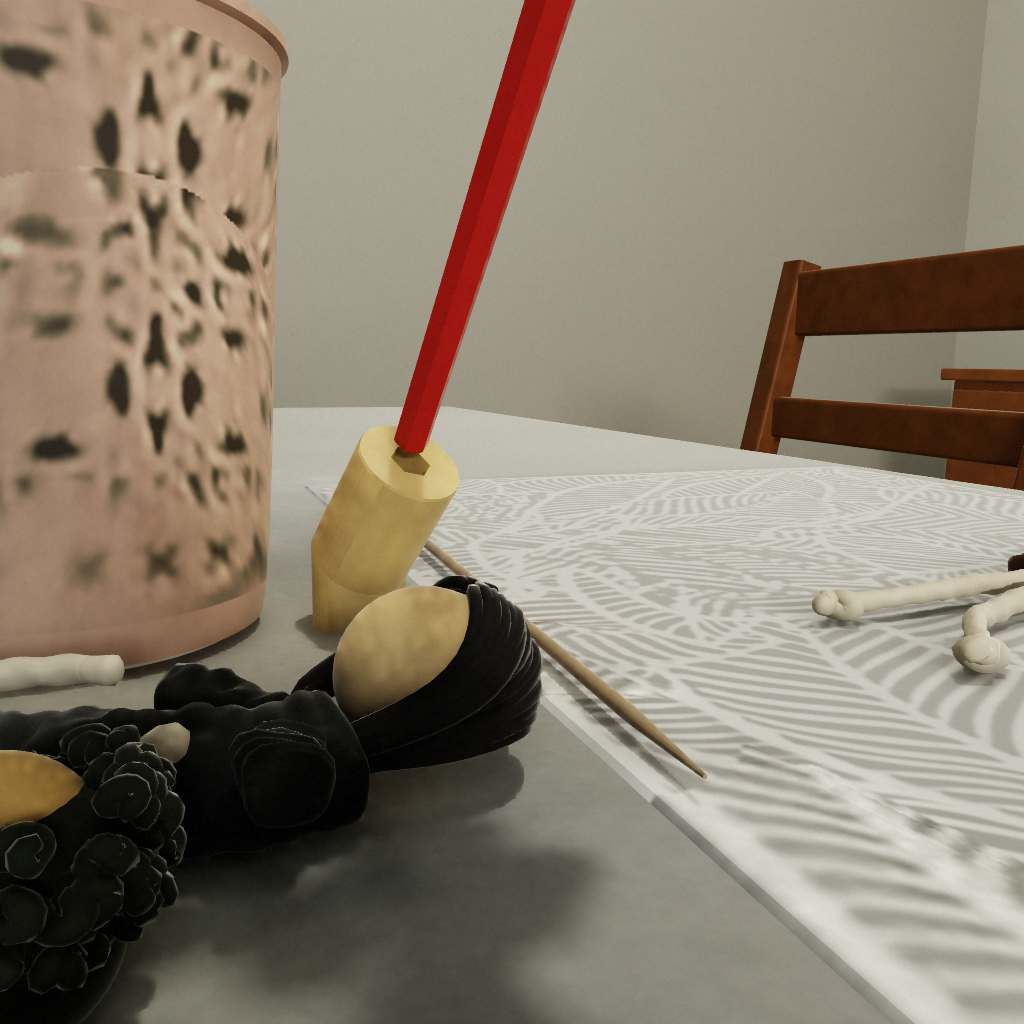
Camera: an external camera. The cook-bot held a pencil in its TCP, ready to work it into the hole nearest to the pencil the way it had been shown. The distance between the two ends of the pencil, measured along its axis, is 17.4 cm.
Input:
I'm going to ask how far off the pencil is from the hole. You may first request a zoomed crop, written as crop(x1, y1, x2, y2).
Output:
crop(340, 340, 530, 530)
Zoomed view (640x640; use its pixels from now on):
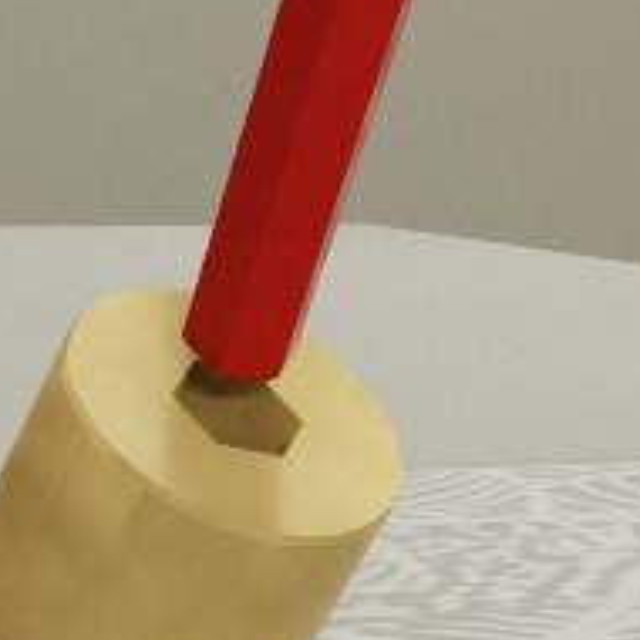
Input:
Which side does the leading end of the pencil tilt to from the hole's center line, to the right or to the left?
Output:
Right
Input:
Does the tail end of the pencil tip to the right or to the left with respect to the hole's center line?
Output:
Left
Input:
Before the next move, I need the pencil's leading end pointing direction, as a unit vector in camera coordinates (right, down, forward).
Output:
[-0.31, 0.68, 0.66]
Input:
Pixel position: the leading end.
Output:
[237, 348]
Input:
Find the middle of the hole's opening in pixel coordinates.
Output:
[238, 408]
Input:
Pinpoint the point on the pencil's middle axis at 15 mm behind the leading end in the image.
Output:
[297, 158]
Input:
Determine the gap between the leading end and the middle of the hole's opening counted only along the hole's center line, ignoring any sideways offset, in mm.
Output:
3
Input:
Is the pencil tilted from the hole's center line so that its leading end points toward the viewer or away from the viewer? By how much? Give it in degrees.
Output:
6.9° away
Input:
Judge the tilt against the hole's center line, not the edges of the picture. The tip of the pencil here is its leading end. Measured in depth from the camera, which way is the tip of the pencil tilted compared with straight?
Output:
Away from the camera
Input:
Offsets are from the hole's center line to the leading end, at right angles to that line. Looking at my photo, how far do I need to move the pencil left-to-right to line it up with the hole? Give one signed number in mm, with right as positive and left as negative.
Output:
+2 mm
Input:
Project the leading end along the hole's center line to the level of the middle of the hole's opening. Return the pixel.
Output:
[220, 381]
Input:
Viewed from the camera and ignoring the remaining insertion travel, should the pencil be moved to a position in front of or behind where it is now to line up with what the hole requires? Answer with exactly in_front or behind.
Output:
in_front
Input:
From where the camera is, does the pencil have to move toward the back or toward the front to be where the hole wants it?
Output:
front
